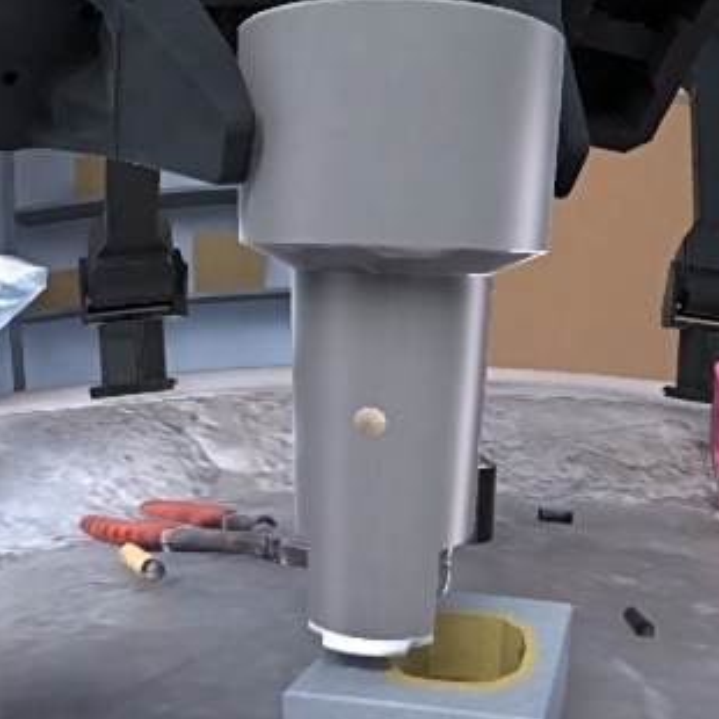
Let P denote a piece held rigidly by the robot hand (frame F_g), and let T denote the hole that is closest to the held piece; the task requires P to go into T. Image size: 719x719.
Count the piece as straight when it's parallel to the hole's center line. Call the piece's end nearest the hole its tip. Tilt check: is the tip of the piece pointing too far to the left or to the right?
left

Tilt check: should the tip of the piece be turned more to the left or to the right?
right

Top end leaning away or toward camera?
toward

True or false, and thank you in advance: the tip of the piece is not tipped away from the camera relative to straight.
False

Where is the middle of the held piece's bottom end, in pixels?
(381, 613)

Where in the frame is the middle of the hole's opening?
(458, 644)

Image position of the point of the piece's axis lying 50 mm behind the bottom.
(391, 317)

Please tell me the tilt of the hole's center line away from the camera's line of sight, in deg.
71°

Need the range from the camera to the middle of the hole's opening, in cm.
14.6 cm

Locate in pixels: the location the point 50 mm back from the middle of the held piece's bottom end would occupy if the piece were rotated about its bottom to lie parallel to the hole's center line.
(381, 315)

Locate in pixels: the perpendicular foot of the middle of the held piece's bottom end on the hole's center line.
(459, 614)

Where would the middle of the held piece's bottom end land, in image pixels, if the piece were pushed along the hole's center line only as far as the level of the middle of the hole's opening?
(381, 642)

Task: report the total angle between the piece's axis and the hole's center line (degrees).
10°
